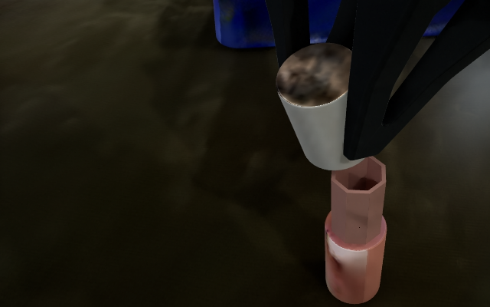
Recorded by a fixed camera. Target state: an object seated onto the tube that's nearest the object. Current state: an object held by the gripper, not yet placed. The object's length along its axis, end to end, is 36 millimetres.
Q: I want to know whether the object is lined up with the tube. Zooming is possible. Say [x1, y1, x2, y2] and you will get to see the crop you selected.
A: [250, 0, 470, 220]
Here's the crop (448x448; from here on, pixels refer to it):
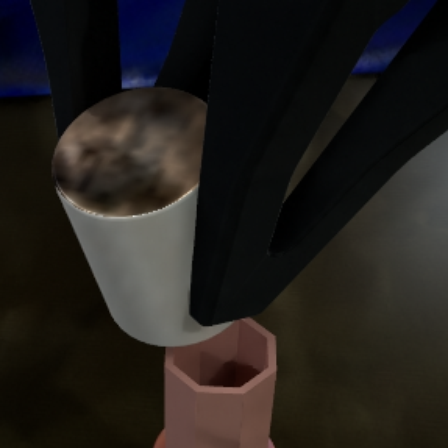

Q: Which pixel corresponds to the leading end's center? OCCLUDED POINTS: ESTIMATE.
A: (179, 285)

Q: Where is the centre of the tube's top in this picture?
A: (220, 351)

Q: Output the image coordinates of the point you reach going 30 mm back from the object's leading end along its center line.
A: (142, 173)

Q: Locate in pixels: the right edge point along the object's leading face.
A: (256, 279)

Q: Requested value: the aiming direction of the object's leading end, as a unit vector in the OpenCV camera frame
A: [0.33, 0.55, 0.77]

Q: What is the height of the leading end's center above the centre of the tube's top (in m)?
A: 0.0128 m

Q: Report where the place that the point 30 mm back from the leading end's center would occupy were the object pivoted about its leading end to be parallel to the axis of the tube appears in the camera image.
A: (181, 148)

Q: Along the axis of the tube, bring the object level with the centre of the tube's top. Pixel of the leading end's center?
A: (179, 334)

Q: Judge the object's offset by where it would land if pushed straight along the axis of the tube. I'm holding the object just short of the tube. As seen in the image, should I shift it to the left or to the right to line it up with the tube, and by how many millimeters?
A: To the right, 7.4 mm

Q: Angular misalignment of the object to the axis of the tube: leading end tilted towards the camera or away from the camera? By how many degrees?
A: Away, 9.6°

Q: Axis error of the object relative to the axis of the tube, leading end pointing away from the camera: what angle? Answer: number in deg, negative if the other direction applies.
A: 9.6

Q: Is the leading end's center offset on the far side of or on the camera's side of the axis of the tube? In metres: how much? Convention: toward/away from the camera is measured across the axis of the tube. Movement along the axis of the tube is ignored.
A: Far side, 0.0036 m

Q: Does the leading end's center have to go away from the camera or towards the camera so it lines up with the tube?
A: Towards

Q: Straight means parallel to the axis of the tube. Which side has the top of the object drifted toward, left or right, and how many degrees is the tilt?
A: Left, 11.0°
